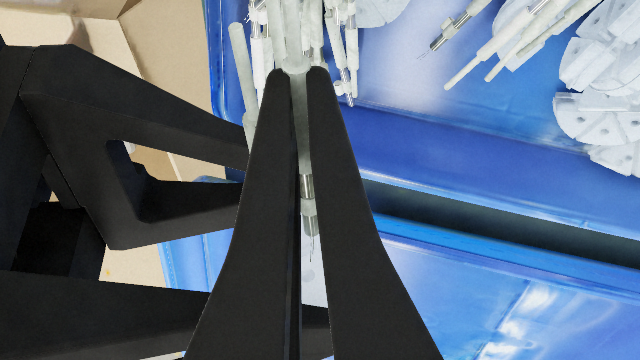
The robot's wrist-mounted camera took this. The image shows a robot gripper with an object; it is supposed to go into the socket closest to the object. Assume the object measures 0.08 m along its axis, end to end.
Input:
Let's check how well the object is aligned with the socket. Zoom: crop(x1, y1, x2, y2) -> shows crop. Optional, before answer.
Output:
crop(240, 160, 370, 290)
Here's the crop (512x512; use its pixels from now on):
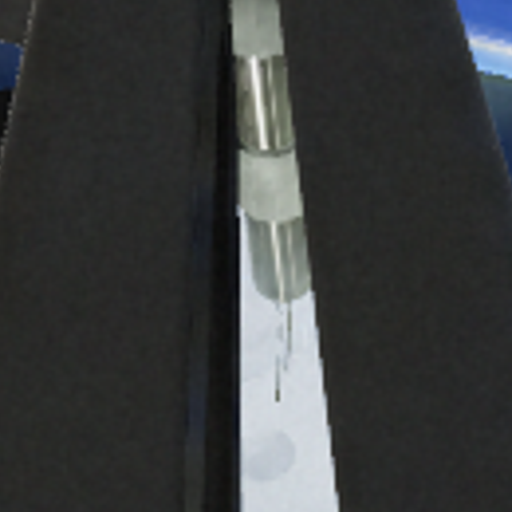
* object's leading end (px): [282, 385]
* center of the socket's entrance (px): [263, 456]
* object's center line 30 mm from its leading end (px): [250, 67]
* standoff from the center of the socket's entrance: 2.9 mm
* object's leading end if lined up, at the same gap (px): [259, 430]
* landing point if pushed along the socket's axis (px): [286, 411]

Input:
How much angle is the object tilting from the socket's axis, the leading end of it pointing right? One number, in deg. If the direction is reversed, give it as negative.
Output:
-1

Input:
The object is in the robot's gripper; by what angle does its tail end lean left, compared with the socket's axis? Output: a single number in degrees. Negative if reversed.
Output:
-1

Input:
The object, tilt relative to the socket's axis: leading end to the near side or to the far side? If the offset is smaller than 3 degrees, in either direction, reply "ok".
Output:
ok

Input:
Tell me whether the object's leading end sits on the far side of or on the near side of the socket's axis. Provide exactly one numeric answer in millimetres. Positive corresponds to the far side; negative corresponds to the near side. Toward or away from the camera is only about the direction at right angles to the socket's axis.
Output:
+2.7

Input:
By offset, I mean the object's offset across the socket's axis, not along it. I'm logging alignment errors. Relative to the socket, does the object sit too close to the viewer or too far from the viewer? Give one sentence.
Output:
It sits too far from the viewer.
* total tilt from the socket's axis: 2 degrees
